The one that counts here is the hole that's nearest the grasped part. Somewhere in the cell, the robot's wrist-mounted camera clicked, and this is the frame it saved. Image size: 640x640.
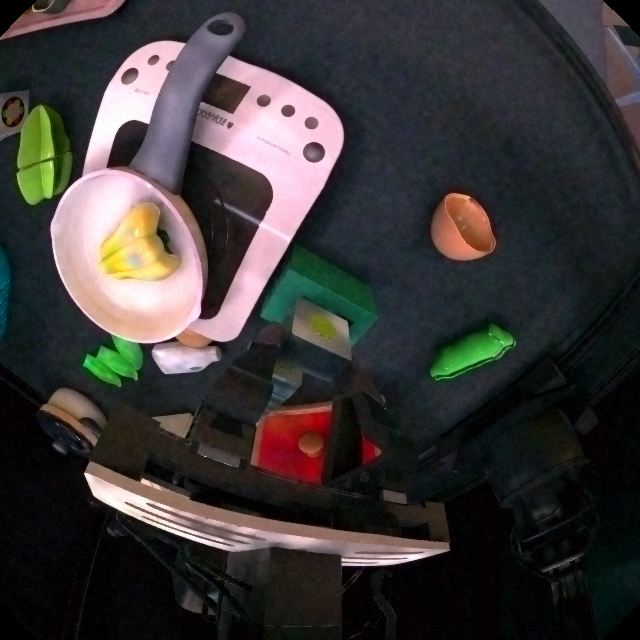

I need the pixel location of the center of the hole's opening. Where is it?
[320, 321]
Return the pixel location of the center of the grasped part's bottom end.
[314, 320]
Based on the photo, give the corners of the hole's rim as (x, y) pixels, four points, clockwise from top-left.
[303, 295], [354, 322], [335, 344], [286, 320]
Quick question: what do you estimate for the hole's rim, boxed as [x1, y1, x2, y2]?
[286, 295, 354, 344]
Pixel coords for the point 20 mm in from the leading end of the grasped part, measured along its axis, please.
[313, 340]
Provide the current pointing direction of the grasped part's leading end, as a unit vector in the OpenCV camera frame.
[0.01, -0.59, 0.81]
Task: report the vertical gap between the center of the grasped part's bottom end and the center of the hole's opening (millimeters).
2.7
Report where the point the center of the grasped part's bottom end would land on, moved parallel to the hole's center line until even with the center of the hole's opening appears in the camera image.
[314, 317]
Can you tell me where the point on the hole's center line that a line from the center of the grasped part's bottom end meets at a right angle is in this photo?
[320, 323]
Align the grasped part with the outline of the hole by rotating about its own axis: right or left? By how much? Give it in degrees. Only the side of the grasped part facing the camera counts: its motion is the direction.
1° right
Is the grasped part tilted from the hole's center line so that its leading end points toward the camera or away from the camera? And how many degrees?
0°
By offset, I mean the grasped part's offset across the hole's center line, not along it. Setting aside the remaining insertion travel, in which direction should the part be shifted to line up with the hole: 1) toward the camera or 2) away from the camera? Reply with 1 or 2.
2
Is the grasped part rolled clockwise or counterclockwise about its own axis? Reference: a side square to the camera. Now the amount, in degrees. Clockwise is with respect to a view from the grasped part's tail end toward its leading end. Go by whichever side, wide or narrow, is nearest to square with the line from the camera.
29° clockwise
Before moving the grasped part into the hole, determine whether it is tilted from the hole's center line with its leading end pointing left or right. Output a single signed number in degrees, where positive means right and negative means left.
0
